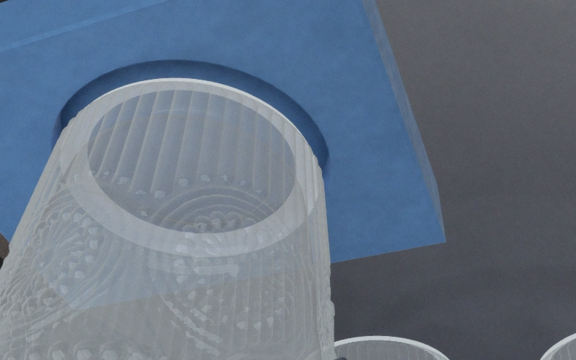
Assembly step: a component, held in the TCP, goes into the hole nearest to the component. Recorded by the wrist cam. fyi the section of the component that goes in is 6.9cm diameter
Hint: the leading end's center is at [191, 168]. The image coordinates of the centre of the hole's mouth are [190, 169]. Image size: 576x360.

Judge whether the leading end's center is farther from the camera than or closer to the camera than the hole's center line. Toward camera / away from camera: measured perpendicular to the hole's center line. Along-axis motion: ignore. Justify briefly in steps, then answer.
Leading end at [191, 168], hole at [190, 169]
Gap along the axis ≈ 2.8 mm
Pushed straight in, it lands at [192, 160]
Its miss has a component of 9.0 px closer to the camera
Scale that way ≈ 2.6 px/mm
Offset = 9.0 / 2.6 = 3.5 mm
So: closer

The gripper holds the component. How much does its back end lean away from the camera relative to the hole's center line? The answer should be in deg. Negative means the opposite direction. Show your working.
If it were straight, the component would be seen about 47° from end-on
It's seen about 48° from end-on
Its back end leans 48 - 47 = 1° farther from the camera, so its leading end points closer to the camera
So: 1

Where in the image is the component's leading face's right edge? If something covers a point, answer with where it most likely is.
[312, 187]

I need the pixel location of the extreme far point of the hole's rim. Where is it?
[177, 252]

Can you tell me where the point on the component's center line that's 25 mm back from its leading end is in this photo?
[178, 245]

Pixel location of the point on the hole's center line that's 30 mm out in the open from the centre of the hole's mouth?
[175, 261]

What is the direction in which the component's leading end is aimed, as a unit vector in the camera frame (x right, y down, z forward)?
[0.07, -0.70, 0.71]

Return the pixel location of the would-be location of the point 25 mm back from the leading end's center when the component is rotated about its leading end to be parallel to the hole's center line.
[179, 245]

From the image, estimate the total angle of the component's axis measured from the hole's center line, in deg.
1
